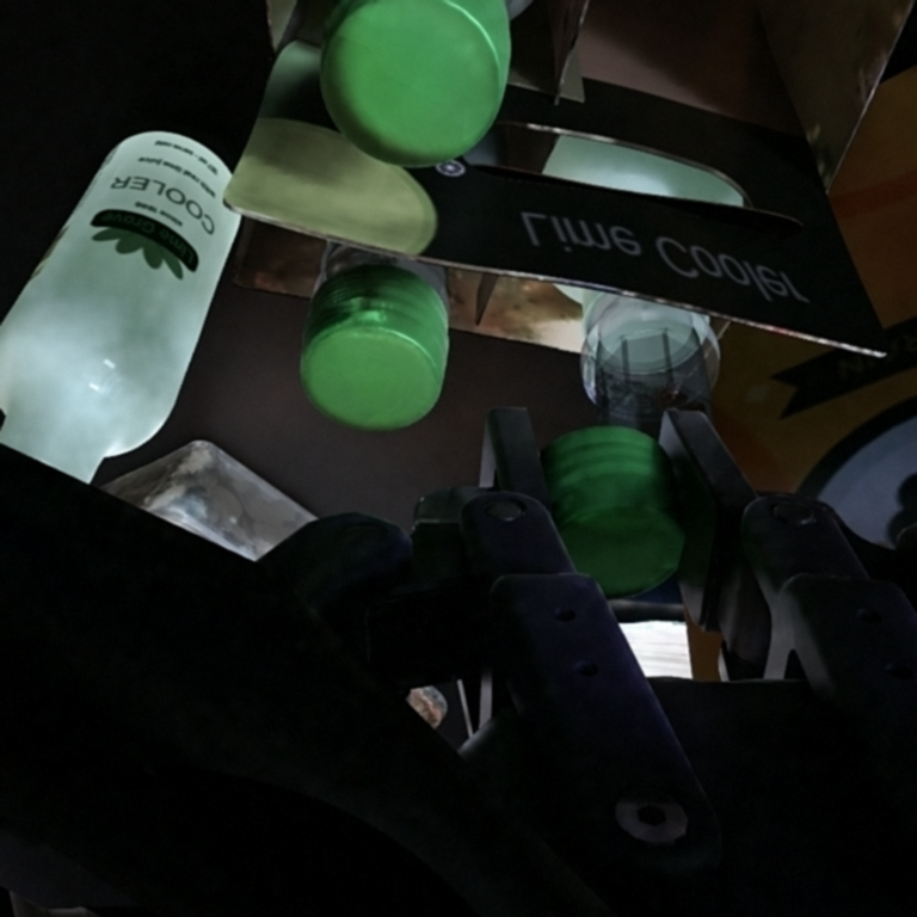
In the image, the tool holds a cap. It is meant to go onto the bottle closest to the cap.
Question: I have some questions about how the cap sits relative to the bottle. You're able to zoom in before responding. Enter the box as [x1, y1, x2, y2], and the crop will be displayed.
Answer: [360, 300, 770, 710]
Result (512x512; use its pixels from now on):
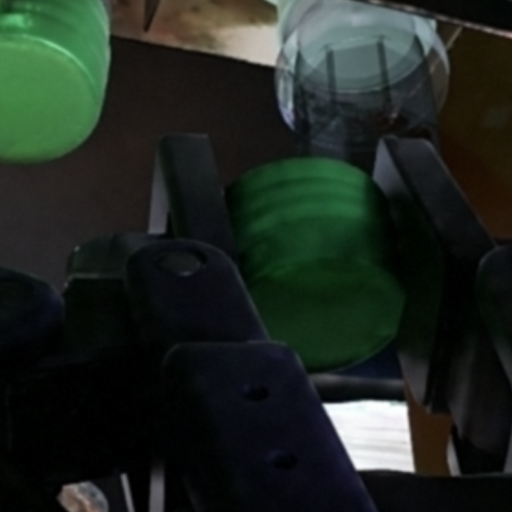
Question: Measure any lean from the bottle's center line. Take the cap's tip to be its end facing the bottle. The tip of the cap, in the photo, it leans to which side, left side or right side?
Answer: left
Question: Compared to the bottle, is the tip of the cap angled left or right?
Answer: Left.
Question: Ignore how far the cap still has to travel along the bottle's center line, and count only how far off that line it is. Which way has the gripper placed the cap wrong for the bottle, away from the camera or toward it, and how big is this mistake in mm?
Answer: Away from the camera, 1 mm.
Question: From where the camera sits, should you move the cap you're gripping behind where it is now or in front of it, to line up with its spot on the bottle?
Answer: In front
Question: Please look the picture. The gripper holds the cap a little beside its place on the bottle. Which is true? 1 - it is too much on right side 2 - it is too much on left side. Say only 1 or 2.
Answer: 2
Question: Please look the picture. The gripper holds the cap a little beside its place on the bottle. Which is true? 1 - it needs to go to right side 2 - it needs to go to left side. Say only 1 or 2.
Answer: 1
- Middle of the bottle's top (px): (369, 157)
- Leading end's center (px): (295, 220)
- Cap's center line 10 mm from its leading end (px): (305, 276)
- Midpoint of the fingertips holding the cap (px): (289, 201)
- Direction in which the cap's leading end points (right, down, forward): [-0.03, -0.72, 0.70]
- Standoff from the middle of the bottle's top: 10 mm
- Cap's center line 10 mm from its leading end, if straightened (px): (298, 276)
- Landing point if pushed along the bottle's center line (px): (292, 168)
